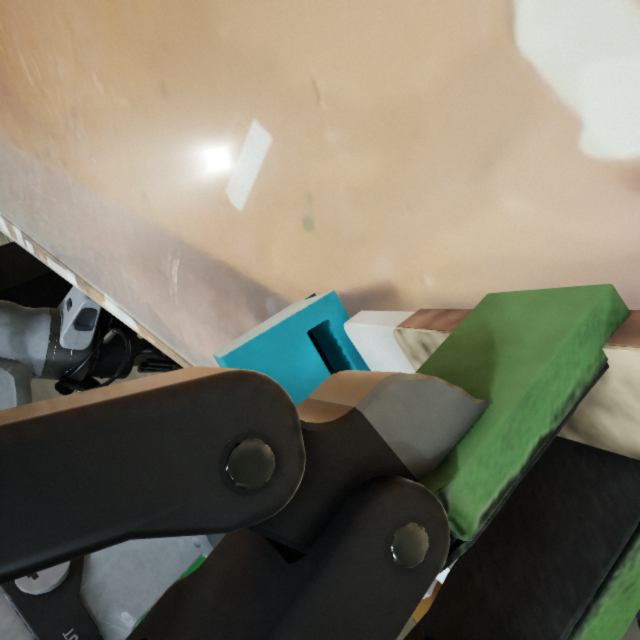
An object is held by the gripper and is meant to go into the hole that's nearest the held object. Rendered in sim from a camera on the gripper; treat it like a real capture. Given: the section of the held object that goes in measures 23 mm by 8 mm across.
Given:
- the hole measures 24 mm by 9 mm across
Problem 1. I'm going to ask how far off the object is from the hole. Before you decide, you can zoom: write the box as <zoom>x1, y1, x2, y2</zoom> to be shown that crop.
<zoom>270, 270, 460, 460</zoom>
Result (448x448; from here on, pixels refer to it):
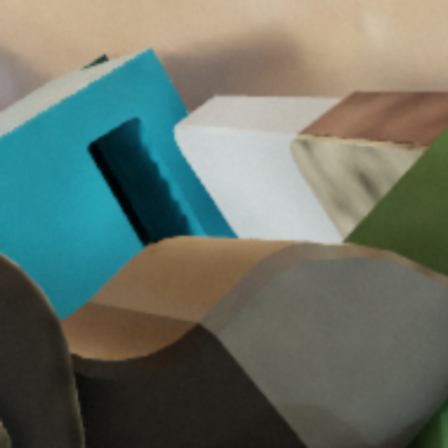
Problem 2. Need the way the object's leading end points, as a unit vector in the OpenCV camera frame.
[-0.28, -0.02, 0.96]
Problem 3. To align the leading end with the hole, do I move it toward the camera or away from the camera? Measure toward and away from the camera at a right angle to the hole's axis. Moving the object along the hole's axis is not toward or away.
toward
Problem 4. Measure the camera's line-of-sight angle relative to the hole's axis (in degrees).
17°
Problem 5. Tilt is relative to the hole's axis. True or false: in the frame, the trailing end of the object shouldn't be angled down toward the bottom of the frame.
True
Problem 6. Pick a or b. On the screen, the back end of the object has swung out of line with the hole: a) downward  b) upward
a
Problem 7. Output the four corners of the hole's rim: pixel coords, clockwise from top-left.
(85, 146), (137, 114), (217, 255), (167, 288)
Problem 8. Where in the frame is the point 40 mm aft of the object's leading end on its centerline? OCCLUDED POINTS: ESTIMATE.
(359, 199)
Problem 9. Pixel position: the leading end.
(227, 174)
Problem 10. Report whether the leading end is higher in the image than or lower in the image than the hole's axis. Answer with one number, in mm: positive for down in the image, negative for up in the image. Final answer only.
-4.5
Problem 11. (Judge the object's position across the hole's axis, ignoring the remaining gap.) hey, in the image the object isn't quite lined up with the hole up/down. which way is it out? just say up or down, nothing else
up
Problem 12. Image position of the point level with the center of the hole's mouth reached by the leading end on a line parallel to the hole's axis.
(217, 174)
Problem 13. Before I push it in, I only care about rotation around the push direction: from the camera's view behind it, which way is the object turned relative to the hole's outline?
Counterclockwise
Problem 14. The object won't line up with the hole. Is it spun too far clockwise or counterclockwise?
It's spun 5° too far counterclockwise.
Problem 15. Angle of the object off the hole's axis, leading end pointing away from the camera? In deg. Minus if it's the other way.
-2
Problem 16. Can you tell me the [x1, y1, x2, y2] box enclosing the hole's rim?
[85, 114, 217, 288]
